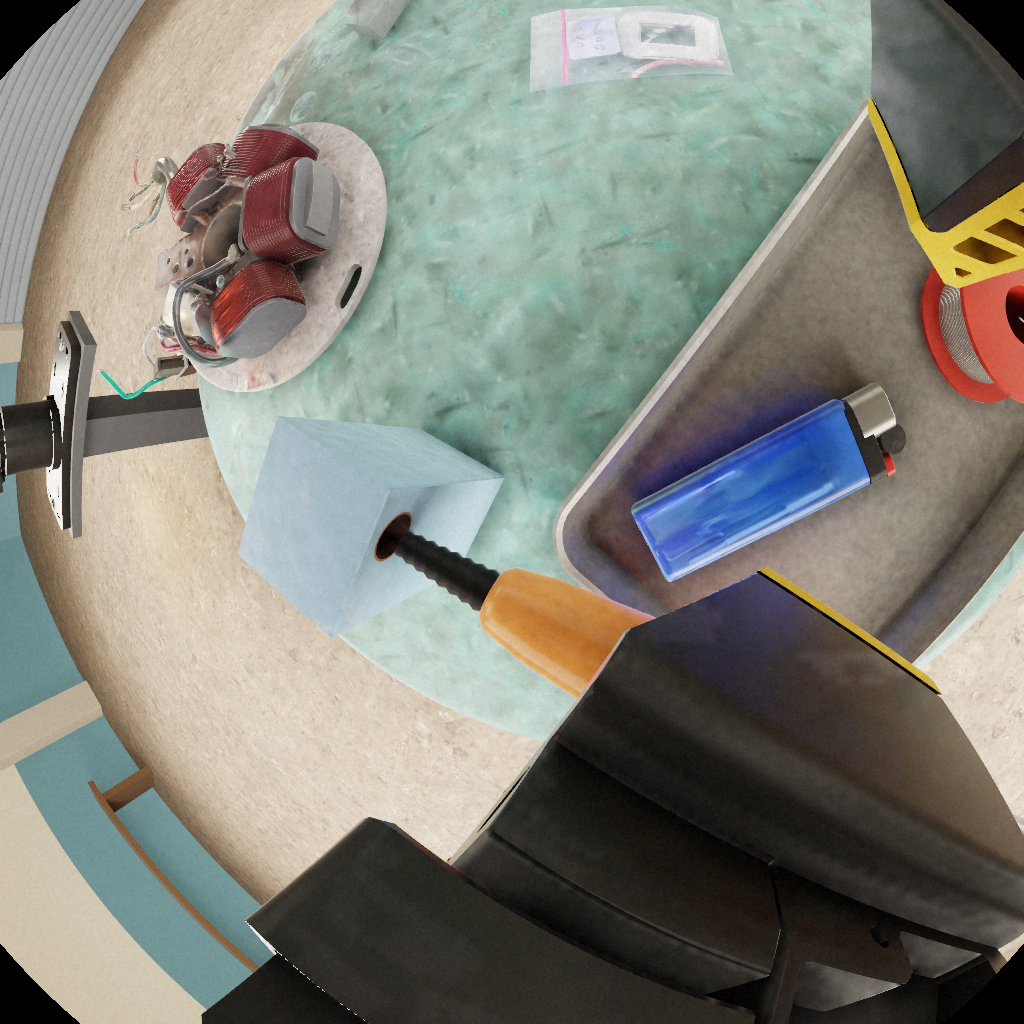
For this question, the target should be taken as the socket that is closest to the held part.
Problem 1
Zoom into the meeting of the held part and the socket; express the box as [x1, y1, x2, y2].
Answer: [360, 480, 610, 730]
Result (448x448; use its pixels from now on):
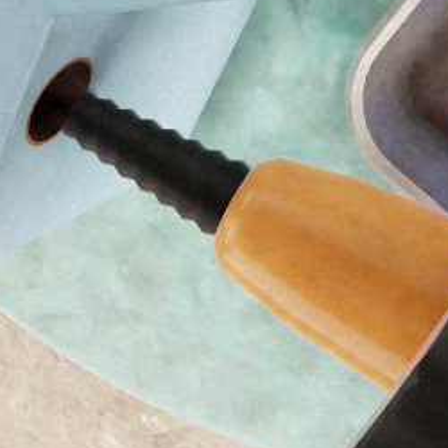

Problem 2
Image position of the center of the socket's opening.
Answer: [59, 102]

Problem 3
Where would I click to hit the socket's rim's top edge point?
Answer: [86, 63]

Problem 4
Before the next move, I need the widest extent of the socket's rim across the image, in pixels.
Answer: 94

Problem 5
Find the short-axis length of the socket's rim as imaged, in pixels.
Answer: 38

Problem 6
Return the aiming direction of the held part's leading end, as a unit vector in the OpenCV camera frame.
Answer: [-0.87, -0.45, 0.20]

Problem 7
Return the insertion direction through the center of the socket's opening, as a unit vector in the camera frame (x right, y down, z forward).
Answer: [-0.84, -0.50, 0.22]

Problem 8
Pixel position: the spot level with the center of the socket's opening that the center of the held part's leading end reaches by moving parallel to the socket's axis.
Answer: [69, 107]

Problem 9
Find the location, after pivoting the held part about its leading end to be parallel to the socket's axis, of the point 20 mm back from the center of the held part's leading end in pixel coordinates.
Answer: [207, 199]

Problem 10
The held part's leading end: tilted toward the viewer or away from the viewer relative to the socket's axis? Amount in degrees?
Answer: 0°

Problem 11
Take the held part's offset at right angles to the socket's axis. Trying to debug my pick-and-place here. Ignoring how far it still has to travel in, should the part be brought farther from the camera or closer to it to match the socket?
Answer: Closer

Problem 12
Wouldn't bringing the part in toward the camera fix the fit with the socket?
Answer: Yes
